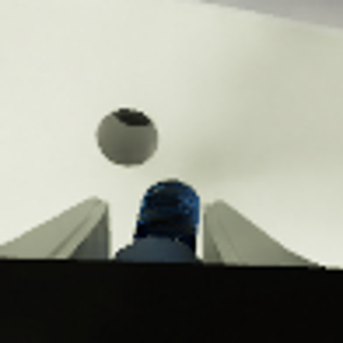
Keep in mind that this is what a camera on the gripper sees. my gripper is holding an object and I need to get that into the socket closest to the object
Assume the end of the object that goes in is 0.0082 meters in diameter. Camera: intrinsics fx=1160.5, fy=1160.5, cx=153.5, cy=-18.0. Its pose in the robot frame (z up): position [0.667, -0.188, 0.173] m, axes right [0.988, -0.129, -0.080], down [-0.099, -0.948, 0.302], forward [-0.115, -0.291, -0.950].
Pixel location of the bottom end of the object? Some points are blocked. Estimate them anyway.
[171, 204]

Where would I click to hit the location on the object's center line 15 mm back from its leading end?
[161, 260]

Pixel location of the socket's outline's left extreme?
[96, 132]

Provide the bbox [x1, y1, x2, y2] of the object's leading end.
[141, 177, 201, 231]

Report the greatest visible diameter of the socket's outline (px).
62 px

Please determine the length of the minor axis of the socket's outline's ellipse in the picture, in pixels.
56 px

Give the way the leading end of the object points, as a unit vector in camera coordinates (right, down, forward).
[0.10, -0.29, 0.95]

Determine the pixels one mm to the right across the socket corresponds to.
6.9

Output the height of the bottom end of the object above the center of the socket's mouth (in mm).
9 mm

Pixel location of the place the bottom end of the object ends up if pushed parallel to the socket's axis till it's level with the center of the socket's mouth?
[175, 175]

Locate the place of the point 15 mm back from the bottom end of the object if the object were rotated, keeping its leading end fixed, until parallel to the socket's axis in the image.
[163, 262]

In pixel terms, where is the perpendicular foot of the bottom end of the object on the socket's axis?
[120, 165]

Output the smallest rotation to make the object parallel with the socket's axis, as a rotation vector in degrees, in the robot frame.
[1, 1, 0]

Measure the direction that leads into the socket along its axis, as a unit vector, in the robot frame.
[0.00, 0.00, -1.00]

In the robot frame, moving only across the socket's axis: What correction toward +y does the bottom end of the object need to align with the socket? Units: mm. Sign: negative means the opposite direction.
7

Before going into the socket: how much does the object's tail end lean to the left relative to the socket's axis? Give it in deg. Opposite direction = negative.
1

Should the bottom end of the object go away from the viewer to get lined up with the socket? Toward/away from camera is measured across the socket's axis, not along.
No
